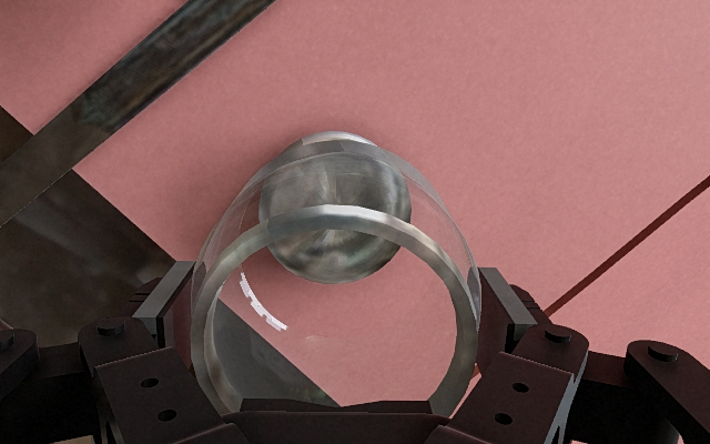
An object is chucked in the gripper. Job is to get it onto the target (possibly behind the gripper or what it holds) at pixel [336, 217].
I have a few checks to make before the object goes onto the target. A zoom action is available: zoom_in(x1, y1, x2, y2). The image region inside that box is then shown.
zoom_in(180, 120, 500, 440)
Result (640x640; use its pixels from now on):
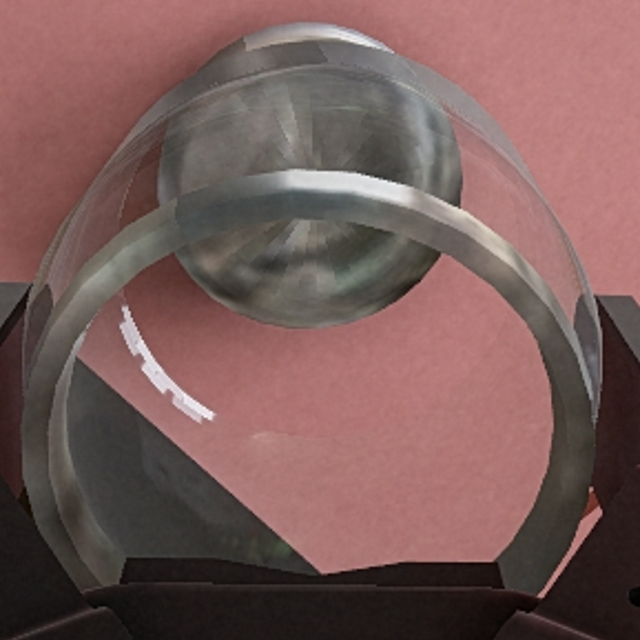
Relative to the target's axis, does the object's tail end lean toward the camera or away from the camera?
toward
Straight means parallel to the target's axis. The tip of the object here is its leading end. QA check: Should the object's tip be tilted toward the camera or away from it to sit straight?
The tip should be tilted 2° toward the camera.
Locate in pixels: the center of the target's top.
(313, 196)
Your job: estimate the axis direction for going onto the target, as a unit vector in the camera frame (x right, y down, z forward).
[-0.12, -0.32, 0.94]
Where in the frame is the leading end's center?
(319, 260)
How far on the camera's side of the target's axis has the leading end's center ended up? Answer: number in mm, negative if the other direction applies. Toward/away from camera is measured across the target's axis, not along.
8.1
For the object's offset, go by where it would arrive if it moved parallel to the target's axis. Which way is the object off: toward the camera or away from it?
Toward the camera, 8.1 mm.
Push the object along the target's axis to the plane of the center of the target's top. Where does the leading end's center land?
(295, 164)
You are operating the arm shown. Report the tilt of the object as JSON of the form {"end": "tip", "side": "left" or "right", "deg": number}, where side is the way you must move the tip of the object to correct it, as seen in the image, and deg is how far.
{"end": "tip", "side": "left", "deg": 6}
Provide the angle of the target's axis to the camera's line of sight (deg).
19 deg
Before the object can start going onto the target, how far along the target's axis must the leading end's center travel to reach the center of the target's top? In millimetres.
57.5 mm
